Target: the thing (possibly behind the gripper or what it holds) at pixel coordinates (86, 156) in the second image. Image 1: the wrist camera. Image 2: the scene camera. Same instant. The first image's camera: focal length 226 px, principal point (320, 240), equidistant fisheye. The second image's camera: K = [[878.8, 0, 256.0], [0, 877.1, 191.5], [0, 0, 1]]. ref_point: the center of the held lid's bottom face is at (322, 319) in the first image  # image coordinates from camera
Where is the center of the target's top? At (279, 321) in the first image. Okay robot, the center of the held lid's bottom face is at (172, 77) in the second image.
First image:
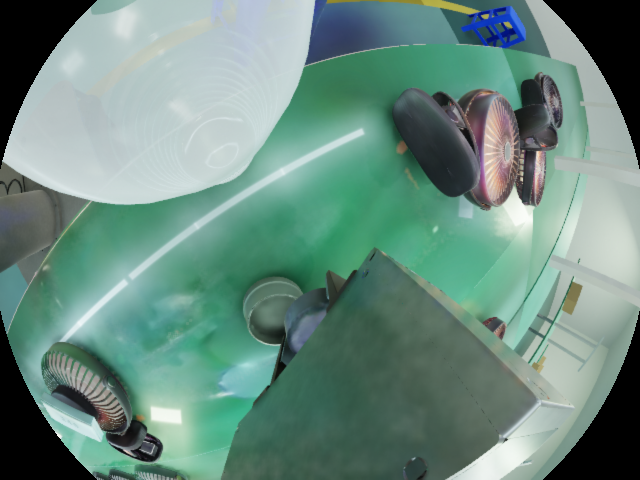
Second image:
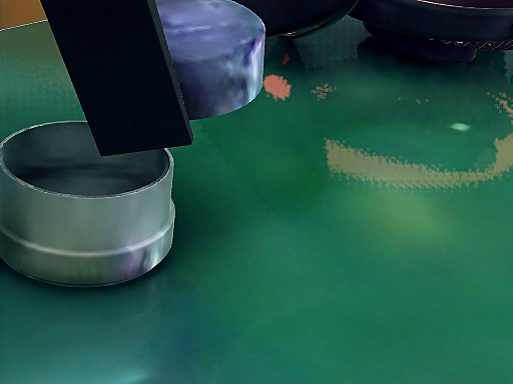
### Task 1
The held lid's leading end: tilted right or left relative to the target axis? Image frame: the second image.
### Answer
right
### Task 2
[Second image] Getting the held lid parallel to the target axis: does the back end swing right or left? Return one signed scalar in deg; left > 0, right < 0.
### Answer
-5
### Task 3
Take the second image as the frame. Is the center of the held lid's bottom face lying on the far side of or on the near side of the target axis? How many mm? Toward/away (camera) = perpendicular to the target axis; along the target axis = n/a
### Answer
20.5 mm to the far side
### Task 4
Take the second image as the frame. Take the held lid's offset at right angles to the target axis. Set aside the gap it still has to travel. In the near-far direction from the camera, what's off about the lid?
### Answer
It's too far from the camera.
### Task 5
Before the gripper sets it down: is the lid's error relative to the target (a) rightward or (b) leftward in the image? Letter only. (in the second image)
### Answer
a
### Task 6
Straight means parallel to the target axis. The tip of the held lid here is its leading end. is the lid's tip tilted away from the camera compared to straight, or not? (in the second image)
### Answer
yes
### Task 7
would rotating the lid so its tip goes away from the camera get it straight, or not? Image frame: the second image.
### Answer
no
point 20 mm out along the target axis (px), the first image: (283, 334)
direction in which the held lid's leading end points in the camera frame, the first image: [-0.23, -0.31, 0.92]
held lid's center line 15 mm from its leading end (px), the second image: (172, 37)
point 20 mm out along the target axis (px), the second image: (88, 101)
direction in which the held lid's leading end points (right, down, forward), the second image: [-0.05, 0.84, 0.54]
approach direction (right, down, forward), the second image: [-0.13, 0.87, 0.47]
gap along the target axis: 22.4 mm
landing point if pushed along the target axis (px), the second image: (167, 136)
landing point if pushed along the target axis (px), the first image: (313, 306)
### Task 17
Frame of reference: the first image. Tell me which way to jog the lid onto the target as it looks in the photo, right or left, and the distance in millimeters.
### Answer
Left, 33.9 millimeters
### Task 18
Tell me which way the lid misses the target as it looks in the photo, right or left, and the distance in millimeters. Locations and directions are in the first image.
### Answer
Right, 33.9 millimeters
